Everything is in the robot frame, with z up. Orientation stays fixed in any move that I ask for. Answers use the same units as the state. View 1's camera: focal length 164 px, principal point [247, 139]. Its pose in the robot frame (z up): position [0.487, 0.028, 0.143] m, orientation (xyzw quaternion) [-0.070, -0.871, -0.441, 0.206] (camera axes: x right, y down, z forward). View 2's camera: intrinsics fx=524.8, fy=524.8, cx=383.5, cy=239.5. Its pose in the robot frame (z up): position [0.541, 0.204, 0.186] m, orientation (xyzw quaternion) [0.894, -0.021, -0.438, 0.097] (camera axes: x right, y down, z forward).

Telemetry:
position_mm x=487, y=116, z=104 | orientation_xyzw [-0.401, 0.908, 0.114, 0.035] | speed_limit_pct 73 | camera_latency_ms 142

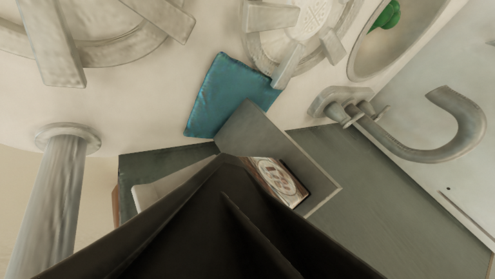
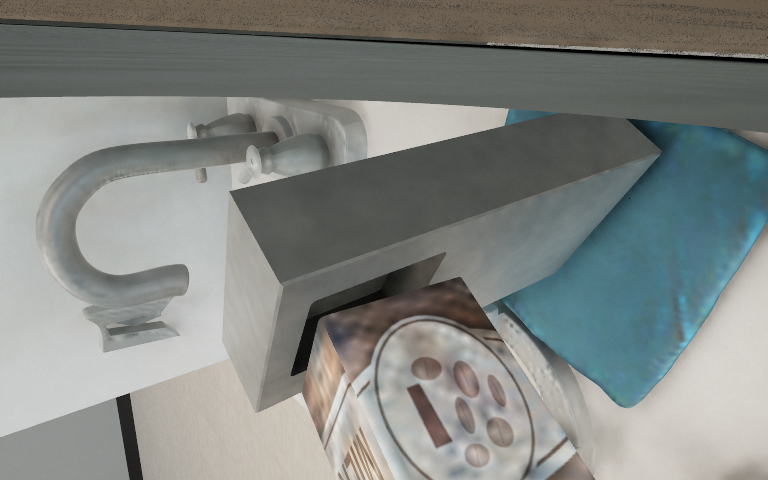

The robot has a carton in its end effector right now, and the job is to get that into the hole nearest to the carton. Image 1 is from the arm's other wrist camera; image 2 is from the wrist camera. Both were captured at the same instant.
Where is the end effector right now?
x=487, y=116, z=104
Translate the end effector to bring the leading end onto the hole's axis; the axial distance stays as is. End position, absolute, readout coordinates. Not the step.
x=487, y=116, z=104
